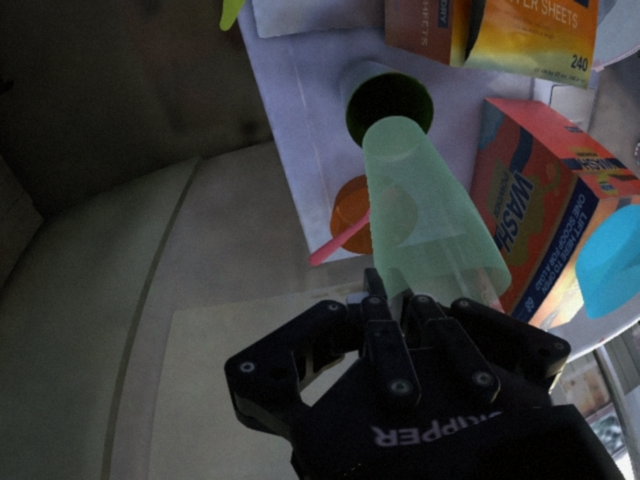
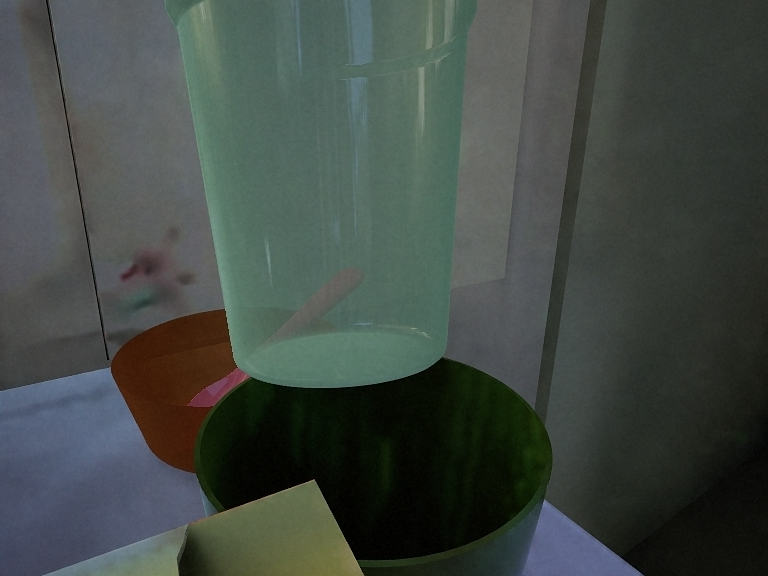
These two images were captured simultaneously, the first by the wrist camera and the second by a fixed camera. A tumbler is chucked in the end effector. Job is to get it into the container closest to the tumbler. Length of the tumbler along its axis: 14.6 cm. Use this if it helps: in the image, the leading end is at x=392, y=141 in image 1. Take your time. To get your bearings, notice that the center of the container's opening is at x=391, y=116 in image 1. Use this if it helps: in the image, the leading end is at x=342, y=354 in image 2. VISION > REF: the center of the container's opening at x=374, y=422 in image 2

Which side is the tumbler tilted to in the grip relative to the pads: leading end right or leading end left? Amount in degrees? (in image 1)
Left, 5 degrees

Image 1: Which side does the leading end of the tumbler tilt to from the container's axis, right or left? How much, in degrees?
Right, 1 degree

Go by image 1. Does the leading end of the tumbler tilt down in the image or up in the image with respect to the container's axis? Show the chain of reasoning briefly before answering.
Leading end at x=392, y=141
50 mm back along its center line: x=408, y=181
If it were straight, that would be at x=411, y=171
The difference has a component of 10.5 px down in the image
At about 1.19 px/mm, that's 10.5 / 1.19 = 8.8 mm
Its rear end leans asin(8.8 / 50) = 10° that way, so its leading end points up in the image
So: Up

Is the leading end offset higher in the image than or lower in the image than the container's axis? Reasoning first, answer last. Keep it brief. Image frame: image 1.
Leading end at x=392, y=141, container at x=391, y=116
Gap along the axis ≈ 8.1 mm
Pushed straight in, it lands at x=390, y=137
Its miss has a component of 21.3 px down in the image
Scale that way ≈ 1.06 px/mm
Offset = 21.3 / 1.06 = 20.1 mm
So: Lower
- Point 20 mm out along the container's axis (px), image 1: x=398, y=125
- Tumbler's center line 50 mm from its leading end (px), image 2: x=332, y=154
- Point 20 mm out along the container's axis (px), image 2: x=376, y=342
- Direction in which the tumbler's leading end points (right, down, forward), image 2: [0.03, 0.99, 0.15]
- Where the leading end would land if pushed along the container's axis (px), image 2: x=342, y=382
